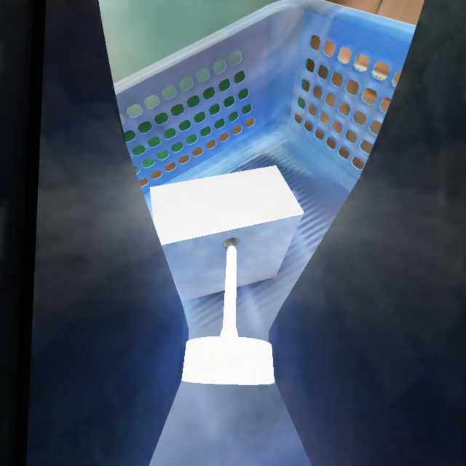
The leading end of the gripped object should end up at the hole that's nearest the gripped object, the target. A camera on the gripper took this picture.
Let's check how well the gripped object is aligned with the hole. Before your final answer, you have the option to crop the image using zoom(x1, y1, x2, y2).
zoom(180, 220, 280, 320)
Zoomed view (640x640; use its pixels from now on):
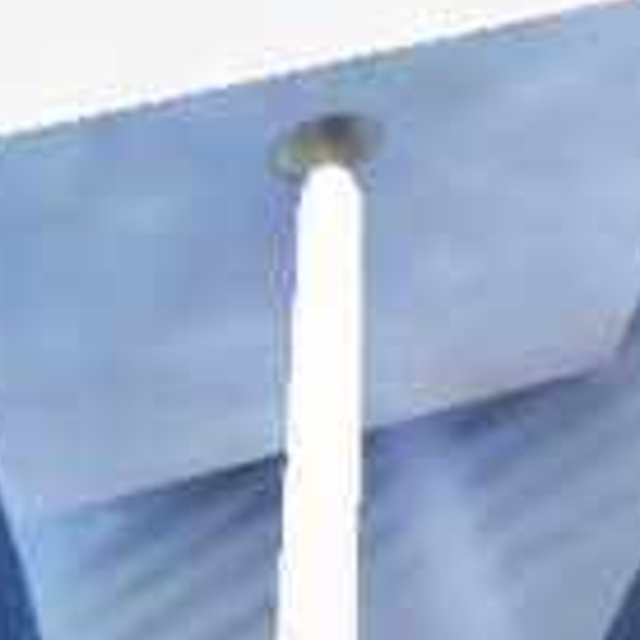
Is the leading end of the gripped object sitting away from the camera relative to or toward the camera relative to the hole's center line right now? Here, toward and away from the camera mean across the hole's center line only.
away
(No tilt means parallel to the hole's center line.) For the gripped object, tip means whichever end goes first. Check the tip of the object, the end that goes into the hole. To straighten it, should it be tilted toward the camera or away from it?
Toward the camera
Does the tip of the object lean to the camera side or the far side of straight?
It leans to the far side, by 4°.
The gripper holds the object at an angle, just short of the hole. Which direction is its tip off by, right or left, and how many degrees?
Right, 17 degrees
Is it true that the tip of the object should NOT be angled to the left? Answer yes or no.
no
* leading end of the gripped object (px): [331, 177]
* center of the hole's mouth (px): [326, 147]
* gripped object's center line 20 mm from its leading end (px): [323, 417]
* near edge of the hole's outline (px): [318, 120]
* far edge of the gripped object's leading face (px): [335, 191]
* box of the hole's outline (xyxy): [275, 115, 377, 177]
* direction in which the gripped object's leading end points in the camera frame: [0.02, -0.81, 0.58]
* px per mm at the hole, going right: 12.9
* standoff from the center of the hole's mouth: 0.07 cm
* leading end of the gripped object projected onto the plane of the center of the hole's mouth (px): [328, 170]
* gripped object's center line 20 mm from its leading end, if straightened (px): [407, 410]
